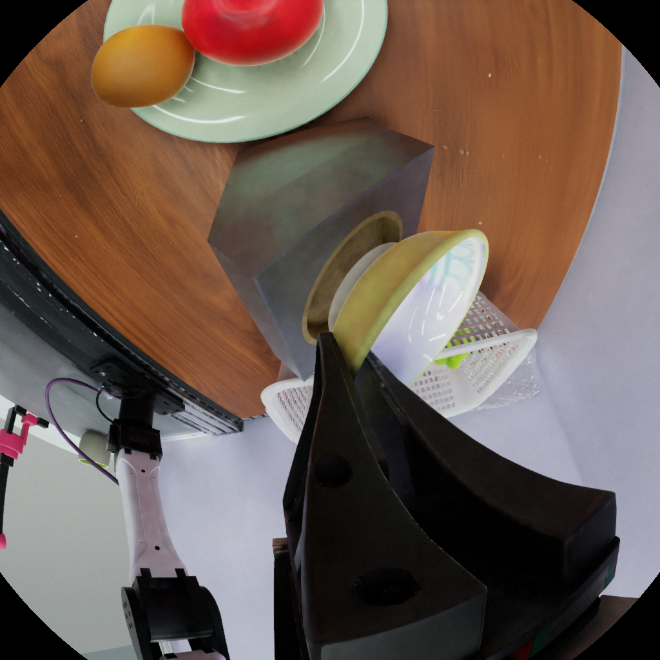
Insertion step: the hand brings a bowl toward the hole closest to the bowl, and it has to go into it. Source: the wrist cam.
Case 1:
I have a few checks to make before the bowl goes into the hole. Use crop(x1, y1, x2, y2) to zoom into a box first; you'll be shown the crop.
crop(230, 170, 450, 390)
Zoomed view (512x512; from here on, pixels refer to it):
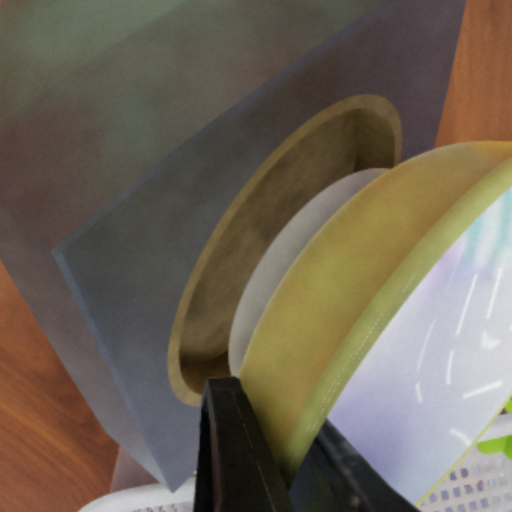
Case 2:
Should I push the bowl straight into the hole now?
Not yet. Swing the bowl's rear end 11° further from the camera, pivoting on its leading end. Move the bowl 1.7 mm toward the top of the picture and 3.7 mm further from the camera. Then guide it straight in.
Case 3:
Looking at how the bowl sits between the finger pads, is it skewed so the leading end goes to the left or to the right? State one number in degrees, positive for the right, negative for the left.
-30
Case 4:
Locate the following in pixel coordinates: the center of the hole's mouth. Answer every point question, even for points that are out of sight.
x=298, y=260
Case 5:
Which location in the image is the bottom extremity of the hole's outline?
x=207, y=395
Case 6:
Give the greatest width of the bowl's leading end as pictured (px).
269 px
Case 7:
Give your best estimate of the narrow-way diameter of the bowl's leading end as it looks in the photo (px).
132 px
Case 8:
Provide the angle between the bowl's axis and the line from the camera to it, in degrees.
62°
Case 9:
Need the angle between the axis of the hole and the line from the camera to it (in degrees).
69°
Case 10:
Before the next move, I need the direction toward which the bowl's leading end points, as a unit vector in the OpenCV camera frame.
[-0.64, -0.57, 0.51]
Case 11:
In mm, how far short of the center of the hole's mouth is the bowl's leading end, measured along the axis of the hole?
13.1 mm
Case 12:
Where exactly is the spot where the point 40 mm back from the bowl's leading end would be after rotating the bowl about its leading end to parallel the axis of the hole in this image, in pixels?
x=461, y=383
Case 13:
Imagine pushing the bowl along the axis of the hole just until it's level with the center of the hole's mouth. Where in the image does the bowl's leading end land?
x=291, y=262
